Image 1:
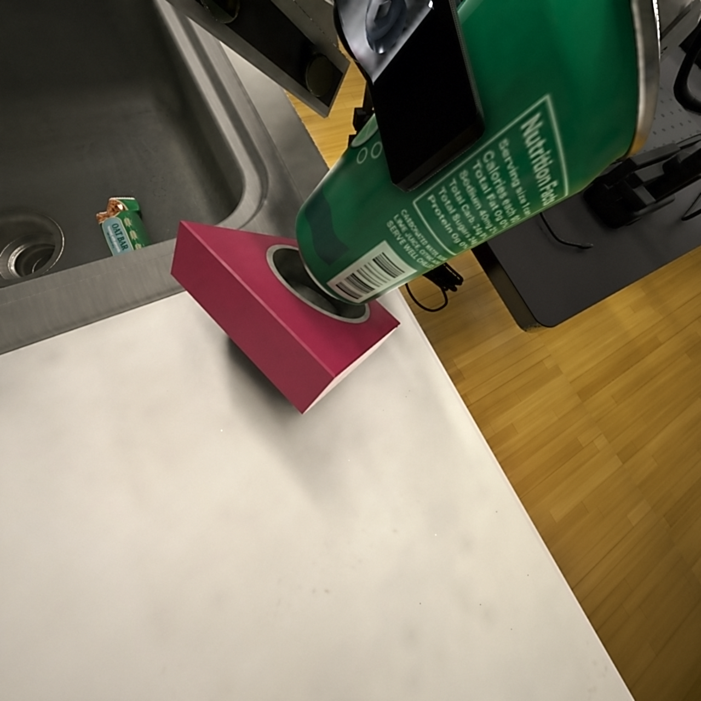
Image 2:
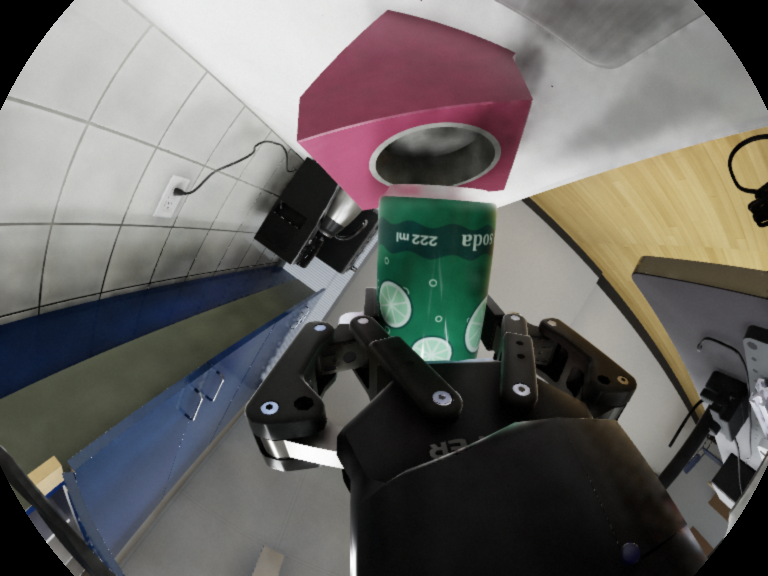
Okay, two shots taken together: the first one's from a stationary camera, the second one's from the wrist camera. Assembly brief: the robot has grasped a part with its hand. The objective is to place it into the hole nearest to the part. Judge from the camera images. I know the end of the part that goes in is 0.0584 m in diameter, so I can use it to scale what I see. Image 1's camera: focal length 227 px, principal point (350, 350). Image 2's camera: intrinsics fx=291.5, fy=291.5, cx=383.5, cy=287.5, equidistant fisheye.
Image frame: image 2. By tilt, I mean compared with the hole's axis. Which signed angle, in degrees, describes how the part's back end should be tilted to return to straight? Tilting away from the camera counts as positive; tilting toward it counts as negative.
-23.1°

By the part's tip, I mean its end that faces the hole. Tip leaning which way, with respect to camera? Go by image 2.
Toward the camera.

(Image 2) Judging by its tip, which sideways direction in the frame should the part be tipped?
Left
